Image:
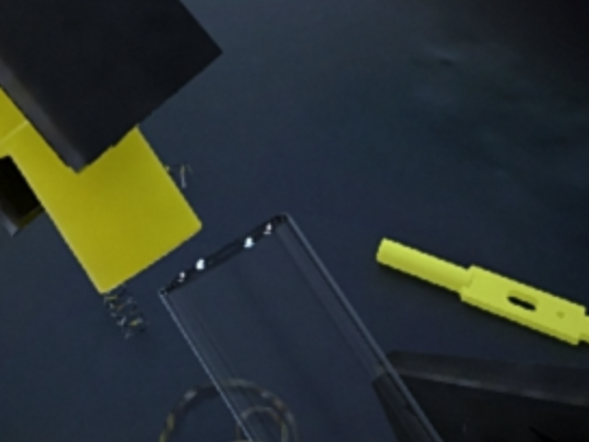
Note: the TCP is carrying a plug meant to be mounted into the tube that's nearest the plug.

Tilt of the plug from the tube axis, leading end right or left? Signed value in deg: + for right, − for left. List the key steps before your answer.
Leading end at x=152, y=261
10 mm back along its center line: x=109, y=195
If it were straight, that would be at x=110, y=194
The difference has a component of 1.8 px left
At about 7.49 px/mm, that's 1.8 / 7.49 = 0.2 mm
Its back end leans asin(0.2 / 10) = 1° that way, so its leading end points right
Answer: +1
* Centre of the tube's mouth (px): x=222, y=251
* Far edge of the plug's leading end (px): x=152, y=258
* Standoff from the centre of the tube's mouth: 3.3 mm
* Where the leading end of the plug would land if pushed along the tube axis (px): x=166, y=283
